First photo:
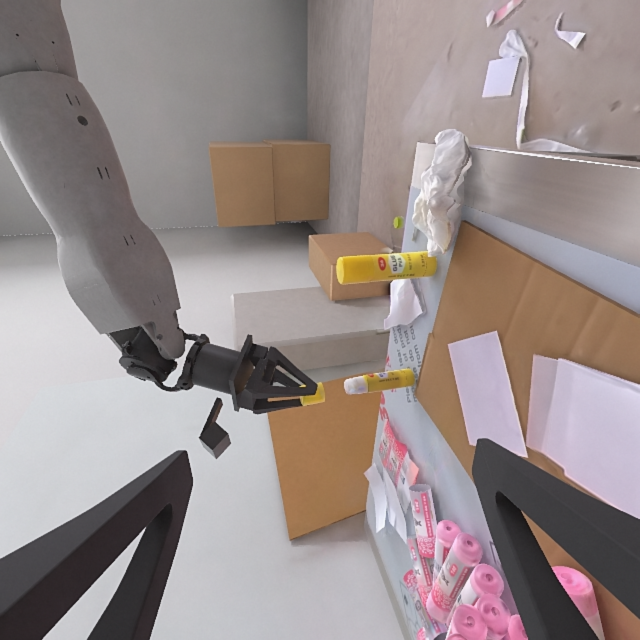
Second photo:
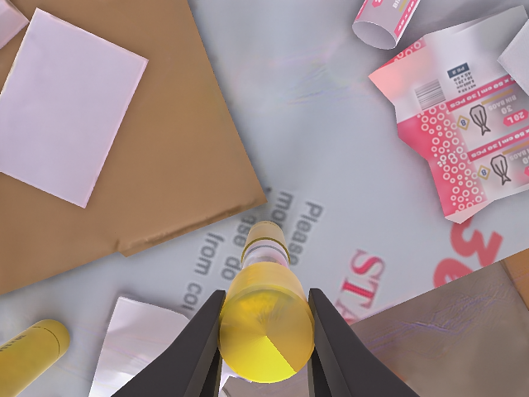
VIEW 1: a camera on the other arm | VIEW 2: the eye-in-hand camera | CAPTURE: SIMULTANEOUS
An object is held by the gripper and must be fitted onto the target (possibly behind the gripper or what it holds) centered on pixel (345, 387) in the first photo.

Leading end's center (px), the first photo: [322, 392]
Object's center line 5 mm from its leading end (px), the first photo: [318, 392]
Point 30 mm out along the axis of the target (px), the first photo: [323, 390]
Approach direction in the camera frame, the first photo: [0.97, -0.11, 0.23]
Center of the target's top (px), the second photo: [265, 277]
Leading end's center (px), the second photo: [265, 300]
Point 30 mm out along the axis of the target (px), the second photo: [264, 302]
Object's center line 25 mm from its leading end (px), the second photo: [266, 329]
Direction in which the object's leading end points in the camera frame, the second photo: [0.00, -0.03, 1.00]
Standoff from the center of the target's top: 32 mm
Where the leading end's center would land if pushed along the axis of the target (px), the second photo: [266, 274]
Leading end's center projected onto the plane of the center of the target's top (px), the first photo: [345, 388]
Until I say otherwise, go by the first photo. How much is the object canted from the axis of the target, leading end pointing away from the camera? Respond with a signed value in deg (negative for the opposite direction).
0
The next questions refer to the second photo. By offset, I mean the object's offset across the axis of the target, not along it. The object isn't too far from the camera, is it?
No, it isn't.
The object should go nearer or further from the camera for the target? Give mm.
Further, 2 mm.
